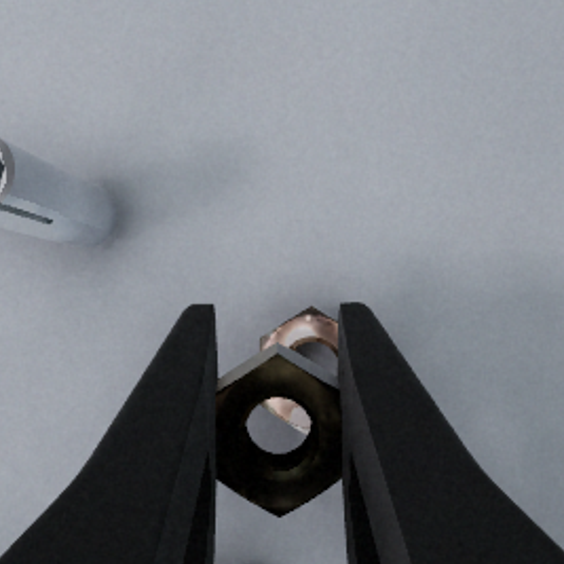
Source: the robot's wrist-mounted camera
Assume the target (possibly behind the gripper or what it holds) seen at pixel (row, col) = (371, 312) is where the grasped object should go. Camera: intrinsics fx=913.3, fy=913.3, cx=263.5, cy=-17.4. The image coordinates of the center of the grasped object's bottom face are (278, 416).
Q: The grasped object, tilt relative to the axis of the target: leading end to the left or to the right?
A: left

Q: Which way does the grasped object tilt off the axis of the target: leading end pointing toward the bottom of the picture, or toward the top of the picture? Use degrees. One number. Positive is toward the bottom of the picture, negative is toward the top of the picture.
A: -10.7

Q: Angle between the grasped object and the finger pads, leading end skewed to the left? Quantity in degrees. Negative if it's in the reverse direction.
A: 0.0

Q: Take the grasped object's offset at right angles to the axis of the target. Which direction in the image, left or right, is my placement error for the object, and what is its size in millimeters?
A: Left, 2.3 mm

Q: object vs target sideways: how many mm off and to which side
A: 2.3 mm, left

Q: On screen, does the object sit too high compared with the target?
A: No

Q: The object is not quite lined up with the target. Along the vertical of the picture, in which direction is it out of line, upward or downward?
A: Downward

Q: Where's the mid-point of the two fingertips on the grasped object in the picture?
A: (277, 345)

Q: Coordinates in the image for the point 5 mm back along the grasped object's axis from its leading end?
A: (278, 430)

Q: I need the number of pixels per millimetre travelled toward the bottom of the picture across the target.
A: 7.4

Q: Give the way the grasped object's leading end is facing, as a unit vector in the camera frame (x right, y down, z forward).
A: [0.01, 0.17, 0.99]

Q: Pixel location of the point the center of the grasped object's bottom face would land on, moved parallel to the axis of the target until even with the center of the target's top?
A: (297, 398)
